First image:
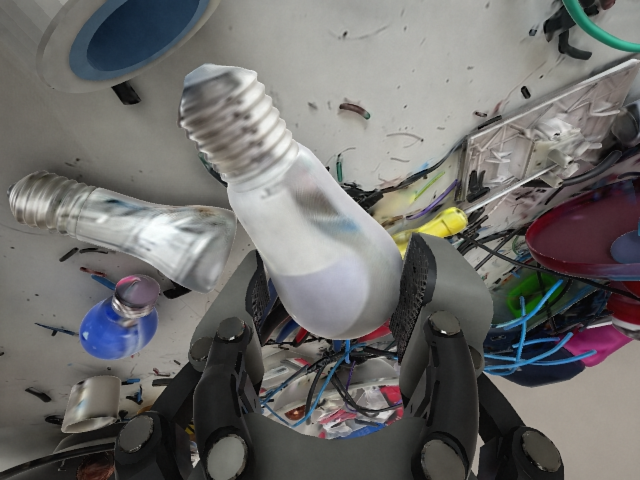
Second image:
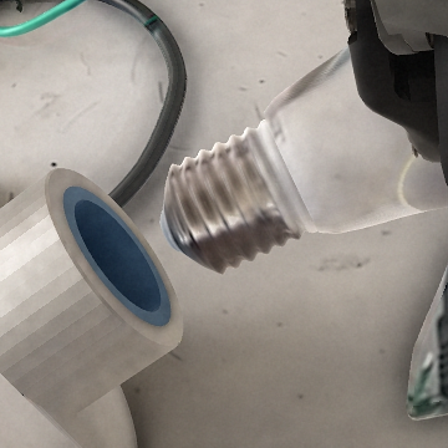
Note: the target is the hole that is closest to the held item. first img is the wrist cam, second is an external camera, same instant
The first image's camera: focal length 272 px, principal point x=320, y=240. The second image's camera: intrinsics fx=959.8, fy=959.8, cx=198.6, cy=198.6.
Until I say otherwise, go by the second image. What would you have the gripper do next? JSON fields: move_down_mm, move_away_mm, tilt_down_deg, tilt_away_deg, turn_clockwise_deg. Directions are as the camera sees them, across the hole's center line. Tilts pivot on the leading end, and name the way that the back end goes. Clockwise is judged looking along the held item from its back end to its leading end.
{"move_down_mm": -2.4, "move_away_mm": -7.0, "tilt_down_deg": -10, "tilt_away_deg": -7, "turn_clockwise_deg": 0}
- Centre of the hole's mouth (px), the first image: x=147, y=30
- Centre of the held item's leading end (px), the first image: x=195, y=69
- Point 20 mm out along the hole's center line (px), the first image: x=210, y=112
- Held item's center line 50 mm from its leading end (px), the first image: x=290, y=205
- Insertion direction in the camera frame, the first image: [-0.53, -0.71, -0.46]
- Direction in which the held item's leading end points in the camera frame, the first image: [-0.44, -0.64, -0.63]
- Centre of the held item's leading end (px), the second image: x=166, y=234
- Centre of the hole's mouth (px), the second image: x=118, y=255
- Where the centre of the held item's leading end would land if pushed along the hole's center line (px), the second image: x=133, y=257
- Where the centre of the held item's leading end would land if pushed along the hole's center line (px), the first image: x=166, y=30

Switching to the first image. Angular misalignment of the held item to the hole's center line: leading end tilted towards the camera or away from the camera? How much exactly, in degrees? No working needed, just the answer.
Towards, 12°

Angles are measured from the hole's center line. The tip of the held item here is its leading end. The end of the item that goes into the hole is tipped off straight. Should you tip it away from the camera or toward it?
away

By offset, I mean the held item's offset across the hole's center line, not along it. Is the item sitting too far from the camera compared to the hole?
Yes

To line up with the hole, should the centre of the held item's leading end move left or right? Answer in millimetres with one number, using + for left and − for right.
+3.7

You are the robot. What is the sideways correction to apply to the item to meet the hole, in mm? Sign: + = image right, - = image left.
-3.7 mm
